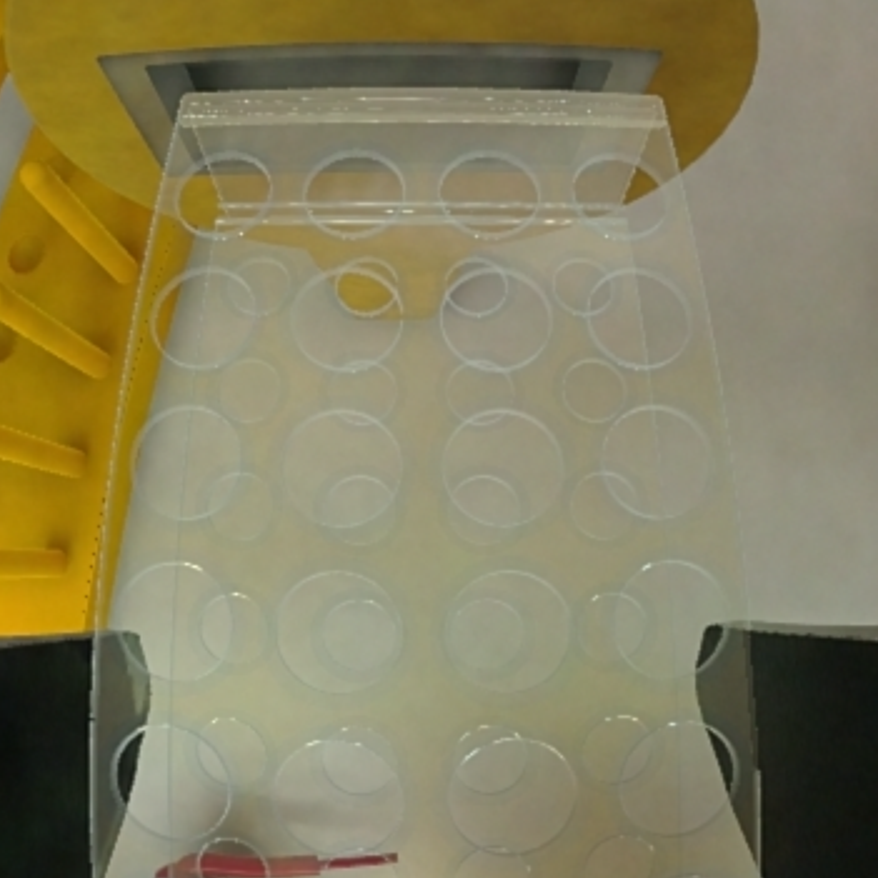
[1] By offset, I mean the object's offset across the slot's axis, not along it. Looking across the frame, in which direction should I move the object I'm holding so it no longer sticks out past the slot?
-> To the left.
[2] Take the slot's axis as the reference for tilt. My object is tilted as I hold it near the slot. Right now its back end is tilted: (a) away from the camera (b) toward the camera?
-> b
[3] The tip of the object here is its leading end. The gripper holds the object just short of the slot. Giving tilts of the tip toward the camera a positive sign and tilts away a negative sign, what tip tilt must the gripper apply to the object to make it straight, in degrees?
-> +8°
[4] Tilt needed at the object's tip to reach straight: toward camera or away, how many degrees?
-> Toward, 8°
